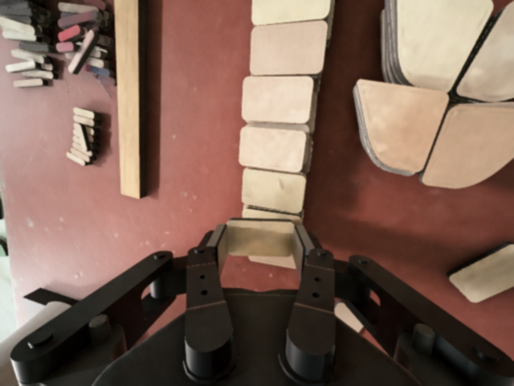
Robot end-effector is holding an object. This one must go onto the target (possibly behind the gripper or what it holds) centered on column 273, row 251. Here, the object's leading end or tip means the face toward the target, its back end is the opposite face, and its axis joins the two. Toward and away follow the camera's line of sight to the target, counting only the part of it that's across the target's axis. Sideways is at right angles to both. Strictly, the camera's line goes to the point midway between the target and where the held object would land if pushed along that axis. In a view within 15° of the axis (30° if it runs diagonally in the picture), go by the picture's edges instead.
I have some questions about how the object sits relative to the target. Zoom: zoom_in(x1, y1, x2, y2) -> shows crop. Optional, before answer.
zoom_in(200, 130, 350, 280)
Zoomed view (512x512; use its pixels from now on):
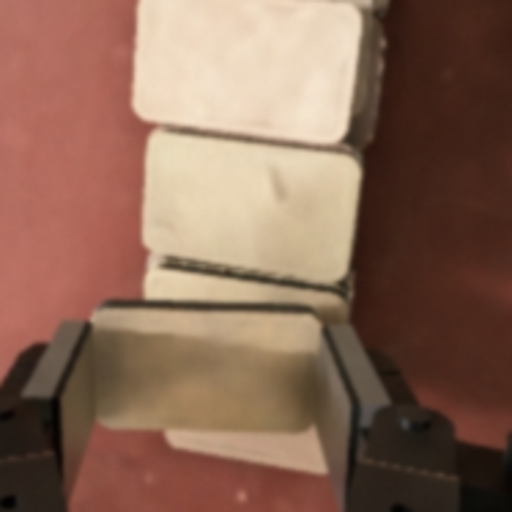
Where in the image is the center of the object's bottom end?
[205, 361]
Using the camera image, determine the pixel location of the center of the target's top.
[249, 414]
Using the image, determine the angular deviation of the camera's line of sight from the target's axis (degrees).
32
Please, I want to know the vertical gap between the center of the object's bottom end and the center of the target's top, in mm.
34
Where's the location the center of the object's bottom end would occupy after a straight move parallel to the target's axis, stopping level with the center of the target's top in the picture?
[241, 304]
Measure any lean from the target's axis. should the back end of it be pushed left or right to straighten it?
left
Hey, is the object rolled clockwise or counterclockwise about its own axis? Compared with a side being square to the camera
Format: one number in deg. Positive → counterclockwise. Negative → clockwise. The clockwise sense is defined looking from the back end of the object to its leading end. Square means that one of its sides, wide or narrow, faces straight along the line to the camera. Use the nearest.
-1
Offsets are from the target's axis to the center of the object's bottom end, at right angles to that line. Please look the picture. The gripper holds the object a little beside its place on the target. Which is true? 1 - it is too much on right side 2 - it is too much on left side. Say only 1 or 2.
2
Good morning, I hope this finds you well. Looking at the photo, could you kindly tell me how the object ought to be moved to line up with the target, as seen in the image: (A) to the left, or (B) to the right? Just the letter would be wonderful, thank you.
B
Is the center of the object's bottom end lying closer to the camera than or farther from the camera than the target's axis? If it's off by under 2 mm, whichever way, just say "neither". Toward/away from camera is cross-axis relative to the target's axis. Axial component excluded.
closer
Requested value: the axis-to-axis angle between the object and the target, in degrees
16
